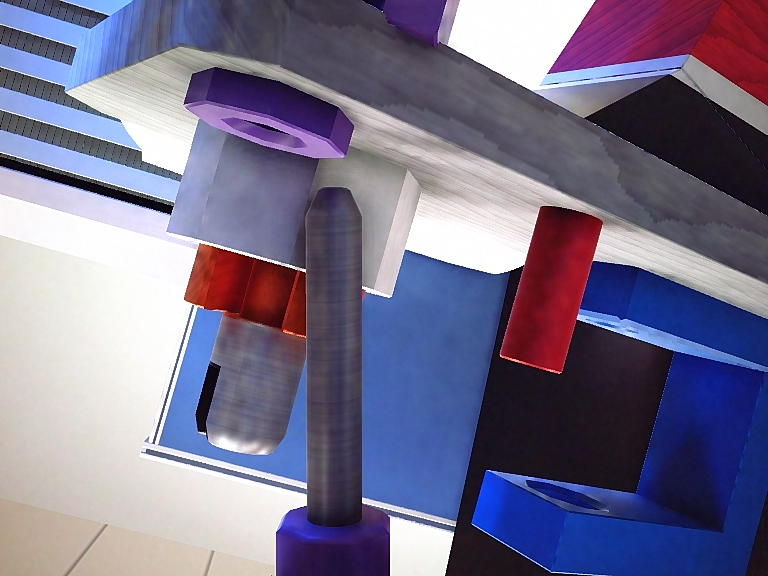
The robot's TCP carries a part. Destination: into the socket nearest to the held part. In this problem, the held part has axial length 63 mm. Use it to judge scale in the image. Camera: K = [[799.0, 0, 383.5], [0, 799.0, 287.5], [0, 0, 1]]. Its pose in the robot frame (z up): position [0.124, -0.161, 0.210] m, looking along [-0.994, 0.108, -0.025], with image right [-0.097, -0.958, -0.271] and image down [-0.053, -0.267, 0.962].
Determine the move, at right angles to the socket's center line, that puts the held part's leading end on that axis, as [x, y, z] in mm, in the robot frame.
[6.5, 8.2, 0.0]
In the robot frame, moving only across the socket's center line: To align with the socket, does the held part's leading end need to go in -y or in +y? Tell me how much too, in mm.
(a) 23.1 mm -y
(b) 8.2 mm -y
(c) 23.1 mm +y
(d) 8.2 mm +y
d
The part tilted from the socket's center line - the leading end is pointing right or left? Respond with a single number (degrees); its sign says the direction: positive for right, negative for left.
-16.1
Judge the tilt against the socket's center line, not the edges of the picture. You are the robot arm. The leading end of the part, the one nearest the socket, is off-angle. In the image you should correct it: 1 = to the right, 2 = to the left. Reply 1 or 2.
1
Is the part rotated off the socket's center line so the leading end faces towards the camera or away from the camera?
towards
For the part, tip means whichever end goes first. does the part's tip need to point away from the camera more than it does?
yes
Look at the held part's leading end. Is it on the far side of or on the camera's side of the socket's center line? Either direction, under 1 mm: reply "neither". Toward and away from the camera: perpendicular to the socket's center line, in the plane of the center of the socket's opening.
far side
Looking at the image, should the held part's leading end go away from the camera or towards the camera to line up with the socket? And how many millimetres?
towards, 4.2 mm
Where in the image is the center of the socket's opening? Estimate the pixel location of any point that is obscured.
[265, 133]
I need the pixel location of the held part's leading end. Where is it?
[333, 188]
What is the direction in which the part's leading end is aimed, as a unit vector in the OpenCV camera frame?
[0.00, -1.00, -0.06]
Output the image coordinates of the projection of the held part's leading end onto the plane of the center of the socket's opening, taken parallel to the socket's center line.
[341, 162]
